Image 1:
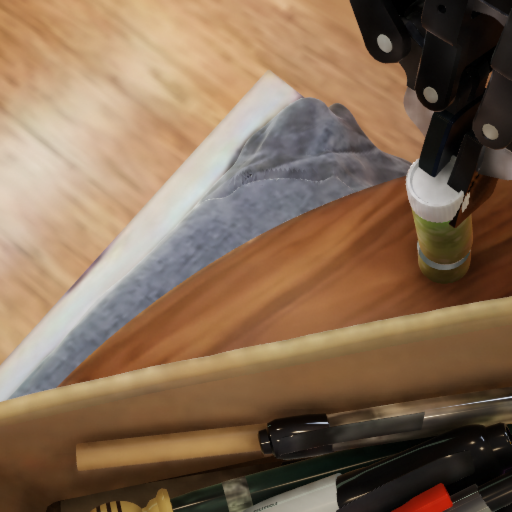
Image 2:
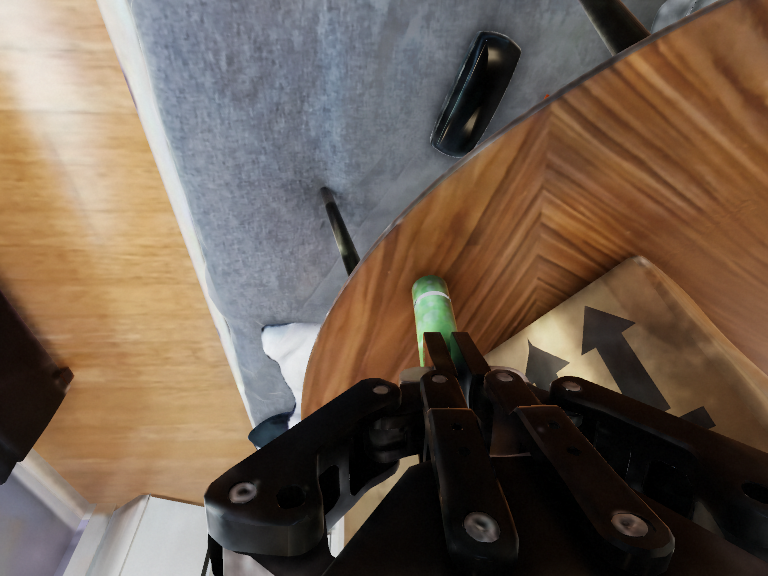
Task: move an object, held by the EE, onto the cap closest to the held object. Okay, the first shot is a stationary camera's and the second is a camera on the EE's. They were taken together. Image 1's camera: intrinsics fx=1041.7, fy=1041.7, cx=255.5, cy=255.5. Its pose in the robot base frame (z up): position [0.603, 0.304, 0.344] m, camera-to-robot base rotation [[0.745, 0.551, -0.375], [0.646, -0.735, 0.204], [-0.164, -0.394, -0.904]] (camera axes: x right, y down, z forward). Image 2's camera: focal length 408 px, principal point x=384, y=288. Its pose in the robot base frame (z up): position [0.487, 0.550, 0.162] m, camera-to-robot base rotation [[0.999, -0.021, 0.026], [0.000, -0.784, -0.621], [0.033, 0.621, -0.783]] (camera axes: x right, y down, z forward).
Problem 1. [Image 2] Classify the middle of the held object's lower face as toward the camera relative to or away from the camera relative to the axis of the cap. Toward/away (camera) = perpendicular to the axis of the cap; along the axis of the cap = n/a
Toward
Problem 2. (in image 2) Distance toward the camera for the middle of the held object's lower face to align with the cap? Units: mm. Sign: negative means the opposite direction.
-1.5
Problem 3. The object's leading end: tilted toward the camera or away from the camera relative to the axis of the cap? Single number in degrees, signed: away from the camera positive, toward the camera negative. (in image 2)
-4
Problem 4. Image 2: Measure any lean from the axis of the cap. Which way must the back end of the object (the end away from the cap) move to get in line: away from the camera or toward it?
Toward it
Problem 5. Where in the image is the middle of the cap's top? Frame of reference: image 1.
x=444, y=251
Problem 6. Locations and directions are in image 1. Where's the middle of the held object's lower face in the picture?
x=446, y=243
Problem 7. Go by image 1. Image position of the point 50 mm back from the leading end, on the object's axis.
x=440, y=184
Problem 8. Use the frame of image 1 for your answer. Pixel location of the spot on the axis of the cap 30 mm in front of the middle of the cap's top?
x=444, y=213
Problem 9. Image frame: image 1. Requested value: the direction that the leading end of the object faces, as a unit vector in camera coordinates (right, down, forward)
[0.20, 0.34, 0.92]
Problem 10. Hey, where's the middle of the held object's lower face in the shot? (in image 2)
x=432, y=301
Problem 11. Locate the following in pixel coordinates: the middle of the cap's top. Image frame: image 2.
x=431, y=299
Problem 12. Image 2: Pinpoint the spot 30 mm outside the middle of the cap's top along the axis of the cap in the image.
x=439, y=344
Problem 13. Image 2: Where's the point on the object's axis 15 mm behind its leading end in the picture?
x=436, y=324
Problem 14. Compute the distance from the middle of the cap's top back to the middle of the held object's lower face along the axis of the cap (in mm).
3.3 mm
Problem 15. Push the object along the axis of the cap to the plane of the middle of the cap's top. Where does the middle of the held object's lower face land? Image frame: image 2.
x=431, y=297
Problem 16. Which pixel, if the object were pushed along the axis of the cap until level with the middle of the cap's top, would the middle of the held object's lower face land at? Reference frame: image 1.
x=446, y=247
